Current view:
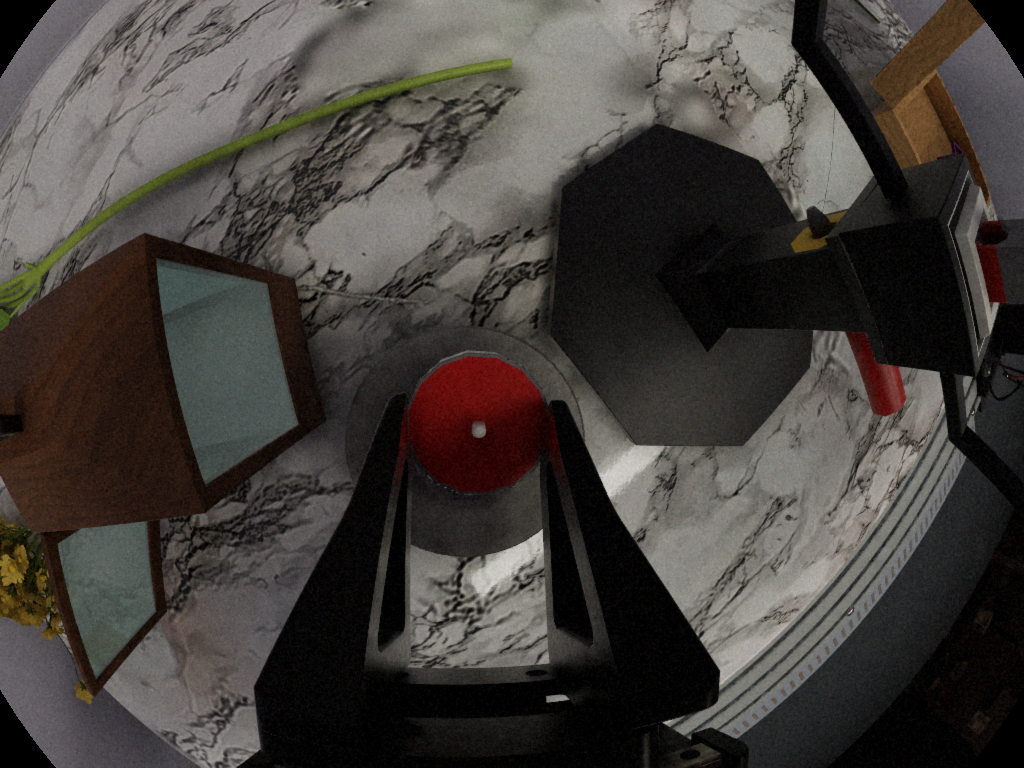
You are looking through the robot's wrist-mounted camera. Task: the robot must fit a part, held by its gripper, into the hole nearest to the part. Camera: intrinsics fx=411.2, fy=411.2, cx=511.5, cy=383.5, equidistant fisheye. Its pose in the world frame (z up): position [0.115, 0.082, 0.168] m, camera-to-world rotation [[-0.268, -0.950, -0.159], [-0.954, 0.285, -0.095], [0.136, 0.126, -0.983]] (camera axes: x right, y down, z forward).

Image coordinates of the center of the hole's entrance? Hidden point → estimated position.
[465, 450]
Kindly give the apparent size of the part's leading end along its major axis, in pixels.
131 px
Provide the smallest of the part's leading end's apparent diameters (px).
126 px
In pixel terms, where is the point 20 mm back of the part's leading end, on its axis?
[479, 432]
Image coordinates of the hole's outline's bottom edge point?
[467, 501]
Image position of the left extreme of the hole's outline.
[410, 451]
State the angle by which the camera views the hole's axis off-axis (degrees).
17°
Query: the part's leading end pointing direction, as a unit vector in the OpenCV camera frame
[-0.12, -0.12, 0.99]
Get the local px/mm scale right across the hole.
2.8
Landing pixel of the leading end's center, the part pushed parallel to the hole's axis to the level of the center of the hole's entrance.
[472, 401]
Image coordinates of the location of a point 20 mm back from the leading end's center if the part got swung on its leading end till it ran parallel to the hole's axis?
[480, 433]
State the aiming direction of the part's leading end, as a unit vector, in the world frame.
[-0.01, -0.02, -1.00]
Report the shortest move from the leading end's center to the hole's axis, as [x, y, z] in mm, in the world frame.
[-16.6, 7.7, 0.0]
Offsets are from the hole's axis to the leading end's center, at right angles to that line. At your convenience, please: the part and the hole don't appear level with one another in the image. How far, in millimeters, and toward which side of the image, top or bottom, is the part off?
Toward the top, 18.1 mm
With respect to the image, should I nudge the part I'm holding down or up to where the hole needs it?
down
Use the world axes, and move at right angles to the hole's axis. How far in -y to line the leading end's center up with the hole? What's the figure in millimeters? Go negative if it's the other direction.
-7.7
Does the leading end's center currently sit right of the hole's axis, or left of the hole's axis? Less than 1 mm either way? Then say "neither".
right
